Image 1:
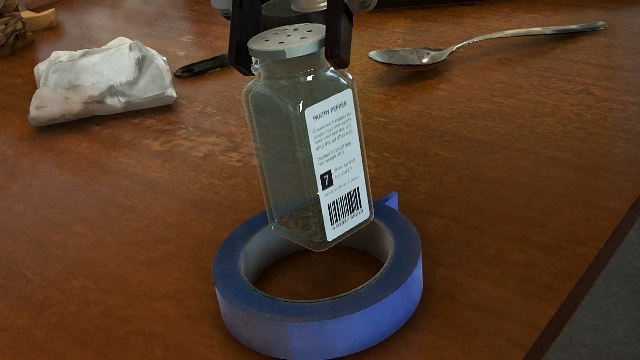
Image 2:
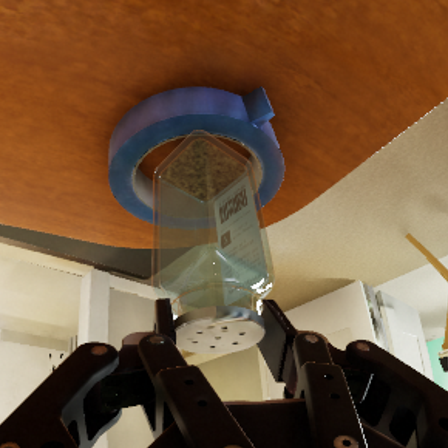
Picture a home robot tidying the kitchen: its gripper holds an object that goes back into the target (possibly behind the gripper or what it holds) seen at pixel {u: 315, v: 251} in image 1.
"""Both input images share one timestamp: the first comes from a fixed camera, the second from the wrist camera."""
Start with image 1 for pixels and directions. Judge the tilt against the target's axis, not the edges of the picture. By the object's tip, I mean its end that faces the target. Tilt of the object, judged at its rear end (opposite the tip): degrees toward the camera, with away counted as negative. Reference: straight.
-5°
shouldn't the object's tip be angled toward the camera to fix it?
no
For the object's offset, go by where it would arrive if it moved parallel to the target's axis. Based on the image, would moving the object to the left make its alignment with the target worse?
No
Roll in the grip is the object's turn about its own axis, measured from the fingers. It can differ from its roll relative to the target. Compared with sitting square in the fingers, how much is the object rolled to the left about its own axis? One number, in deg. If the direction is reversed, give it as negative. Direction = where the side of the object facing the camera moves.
33
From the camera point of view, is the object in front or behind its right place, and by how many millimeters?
Behind, 16 mm
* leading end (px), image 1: (322, 225)
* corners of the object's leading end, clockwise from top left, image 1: (268, 231), (325, 199), (377, 219), (319, 255)
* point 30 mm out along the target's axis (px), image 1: (306, 203)
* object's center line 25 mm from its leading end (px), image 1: (315, 184)
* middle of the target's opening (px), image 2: (197, 181)
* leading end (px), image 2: (202, 165)
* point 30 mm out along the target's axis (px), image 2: (202, 220)
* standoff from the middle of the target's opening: 4 mm
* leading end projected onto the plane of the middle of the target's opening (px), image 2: (201, 161)
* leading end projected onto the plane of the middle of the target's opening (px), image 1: (323, 231)
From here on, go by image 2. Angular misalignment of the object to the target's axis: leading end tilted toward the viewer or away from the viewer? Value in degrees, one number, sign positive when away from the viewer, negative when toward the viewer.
5
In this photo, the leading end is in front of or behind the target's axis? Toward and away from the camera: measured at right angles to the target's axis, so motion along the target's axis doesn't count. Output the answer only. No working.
in front
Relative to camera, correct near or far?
Far
